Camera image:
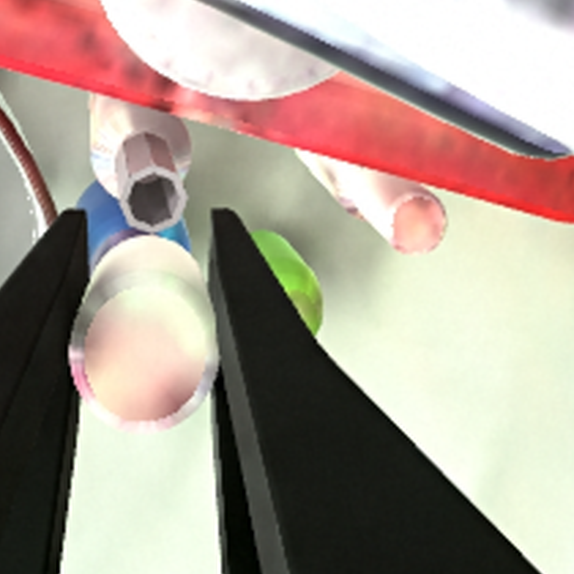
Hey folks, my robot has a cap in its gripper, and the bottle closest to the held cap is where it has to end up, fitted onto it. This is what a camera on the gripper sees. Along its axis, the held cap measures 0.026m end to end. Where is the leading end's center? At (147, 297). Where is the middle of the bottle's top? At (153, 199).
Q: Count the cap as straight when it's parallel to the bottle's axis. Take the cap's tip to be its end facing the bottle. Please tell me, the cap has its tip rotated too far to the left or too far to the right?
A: Too far to the right.
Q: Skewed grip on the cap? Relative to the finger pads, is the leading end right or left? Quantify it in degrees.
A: Left, 1.4°
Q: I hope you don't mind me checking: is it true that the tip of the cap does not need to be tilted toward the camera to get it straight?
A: No
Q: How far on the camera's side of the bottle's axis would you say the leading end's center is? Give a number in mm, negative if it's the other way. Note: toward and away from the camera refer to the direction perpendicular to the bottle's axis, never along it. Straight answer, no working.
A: -0.2
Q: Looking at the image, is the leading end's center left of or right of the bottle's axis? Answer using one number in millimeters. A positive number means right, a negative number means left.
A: -4.0
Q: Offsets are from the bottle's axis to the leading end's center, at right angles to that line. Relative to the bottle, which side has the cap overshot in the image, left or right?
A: Left
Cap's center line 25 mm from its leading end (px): (145, 350)
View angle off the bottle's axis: 20.4°
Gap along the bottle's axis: 35.3 mm
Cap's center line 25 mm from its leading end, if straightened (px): (165, 407)
